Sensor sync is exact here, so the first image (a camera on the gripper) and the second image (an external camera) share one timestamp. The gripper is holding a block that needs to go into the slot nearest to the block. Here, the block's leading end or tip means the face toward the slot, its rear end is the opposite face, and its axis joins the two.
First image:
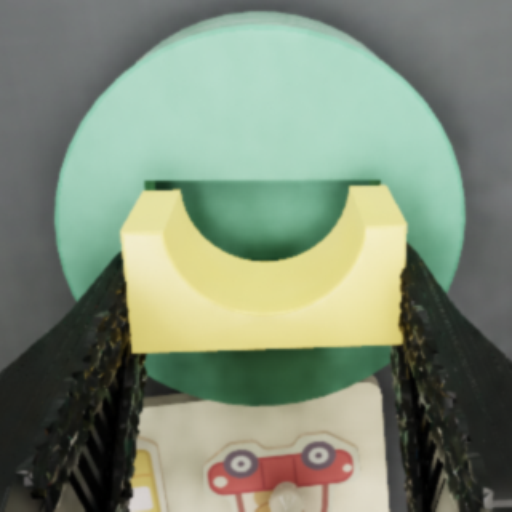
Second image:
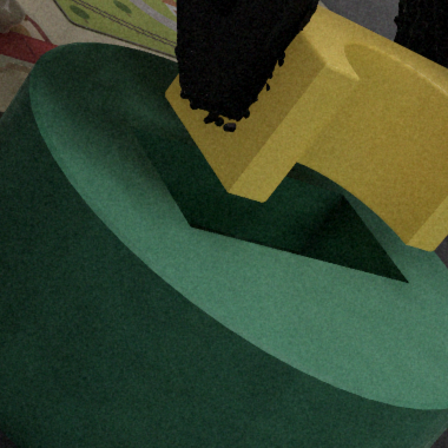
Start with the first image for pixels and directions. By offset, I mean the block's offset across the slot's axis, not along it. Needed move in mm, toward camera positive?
-1.9 mm
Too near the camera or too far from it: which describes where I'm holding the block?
Too near the camera.
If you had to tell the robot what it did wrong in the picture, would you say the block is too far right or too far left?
I'd say it's too far right.
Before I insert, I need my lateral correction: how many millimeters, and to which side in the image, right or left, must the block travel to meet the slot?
0.7 mm, left
